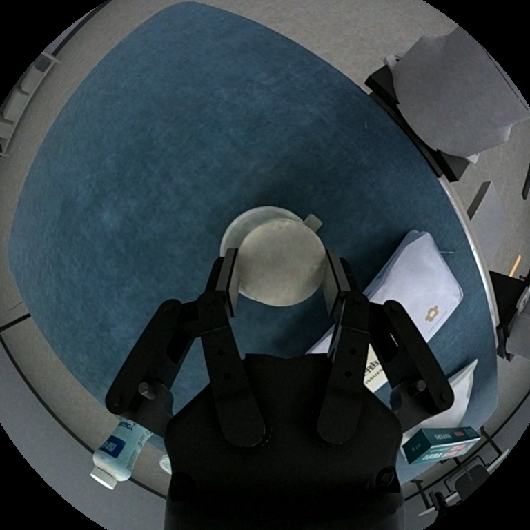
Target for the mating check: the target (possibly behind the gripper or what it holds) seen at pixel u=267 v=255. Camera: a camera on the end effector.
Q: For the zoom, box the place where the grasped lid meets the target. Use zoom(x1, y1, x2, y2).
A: zoom(140, 170, 330, 360)
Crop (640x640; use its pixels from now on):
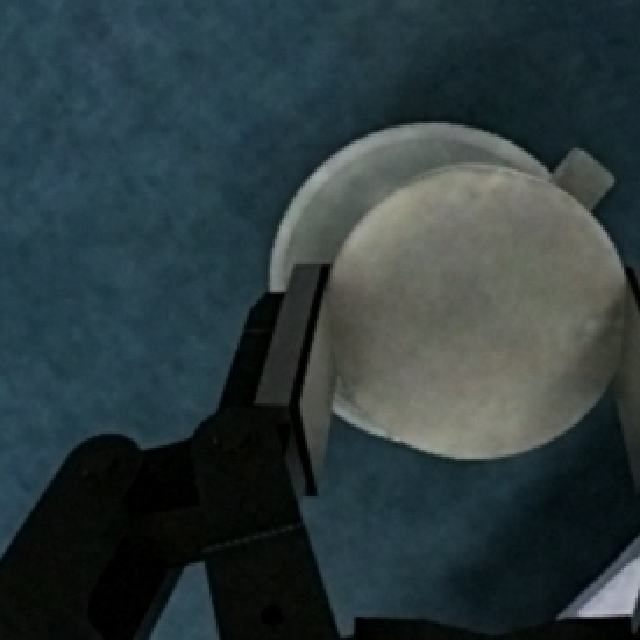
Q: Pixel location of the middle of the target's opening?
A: (430, 289)
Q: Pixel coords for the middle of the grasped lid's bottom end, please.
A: (474, 295)
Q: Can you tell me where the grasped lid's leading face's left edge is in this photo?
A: (341, 295)
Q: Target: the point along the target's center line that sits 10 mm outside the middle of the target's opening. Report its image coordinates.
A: (429, 296)
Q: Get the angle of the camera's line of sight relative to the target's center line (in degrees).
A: 8°
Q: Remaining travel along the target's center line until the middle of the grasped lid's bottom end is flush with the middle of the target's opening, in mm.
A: Unclear when looking along the axis: probably 4 to 21 mm. A side view would settle it.
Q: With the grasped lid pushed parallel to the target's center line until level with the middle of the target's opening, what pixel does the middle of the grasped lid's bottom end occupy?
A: (471, 285)
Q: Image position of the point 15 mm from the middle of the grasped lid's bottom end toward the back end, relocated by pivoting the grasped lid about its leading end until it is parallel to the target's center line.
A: (476, 307)
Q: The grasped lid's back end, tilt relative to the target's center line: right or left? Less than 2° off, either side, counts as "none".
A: none
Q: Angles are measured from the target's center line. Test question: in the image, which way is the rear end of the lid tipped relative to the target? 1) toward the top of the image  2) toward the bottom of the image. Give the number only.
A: 2
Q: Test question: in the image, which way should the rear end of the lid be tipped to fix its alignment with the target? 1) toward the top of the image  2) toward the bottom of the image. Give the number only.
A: 1
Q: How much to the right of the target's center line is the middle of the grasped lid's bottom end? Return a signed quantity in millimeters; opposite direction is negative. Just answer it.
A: 9.1
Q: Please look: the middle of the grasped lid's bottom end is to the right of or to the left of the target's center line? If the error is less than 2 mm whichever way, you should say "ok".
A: Right
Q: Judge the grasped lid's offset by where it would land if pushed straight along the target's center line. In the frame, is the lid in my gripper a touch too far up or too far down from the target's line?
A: up
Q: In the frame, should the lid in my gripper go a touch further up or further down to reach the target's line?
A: down
